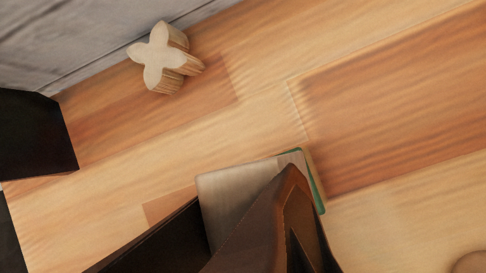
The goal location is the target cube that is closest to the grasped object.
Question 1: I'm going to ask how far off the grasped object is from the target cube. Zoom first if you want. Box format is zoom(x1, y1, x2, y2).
zoom(170, 93, 350, 273)
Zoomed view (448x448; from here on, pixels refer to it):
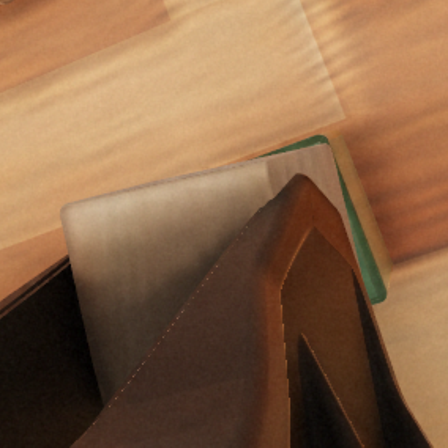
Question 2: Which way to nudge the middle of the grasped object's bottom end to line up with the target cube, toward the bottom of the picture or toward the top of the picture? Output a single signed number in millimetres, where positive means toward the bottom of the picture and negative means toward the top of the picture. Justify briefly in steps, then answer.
Leading end at (261,255), target cube at (276,243)
Gap along the axis ≈ 13.1 mm
Pushed straight on, it lands at (274,241)
Its miss has a component of 2.2 px toward the top of the picture
Scale that way ≈ 5.94 px/mm
Offset = 2.2 / 5.94 = 0.4 mm
Final answer: 0.4
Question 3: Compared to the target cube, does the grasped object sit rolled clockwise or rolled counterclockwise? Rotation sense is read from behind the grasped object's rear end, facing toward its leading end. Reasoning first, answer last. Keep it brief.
Across its leading end, its midline runs from (239,162) to (283,349)
Matched to the target cube, that would run from (228,165) to (294,347)
So it's rolled about 8° clockwise
Final answer: clockwise
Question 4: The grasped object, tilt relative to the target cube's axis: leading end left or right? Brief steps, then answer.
Leading end at (261,255)
20 mm back along its center line: (210,284)
If it were straight, that would be at (234,281)
The difference has a component of 24.3 px left
At about 7.39 px/mm, that's 24.3 / 7.39 = 3.3 mm
Its rear end leans asin(3.3 / 20) = 9° that way, so its leading end points right
Final answer: right
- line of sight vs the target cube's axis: 13 degrees
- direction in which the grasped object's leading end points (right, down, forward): [0.42, -0.04, 0.91]
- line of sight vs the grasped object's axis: 23 degrees
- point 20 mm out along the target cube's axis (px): (254,266)
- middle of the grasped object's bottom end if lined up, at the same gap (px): (262,257)
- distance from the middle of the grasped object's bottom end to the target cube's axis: 0.4 mm
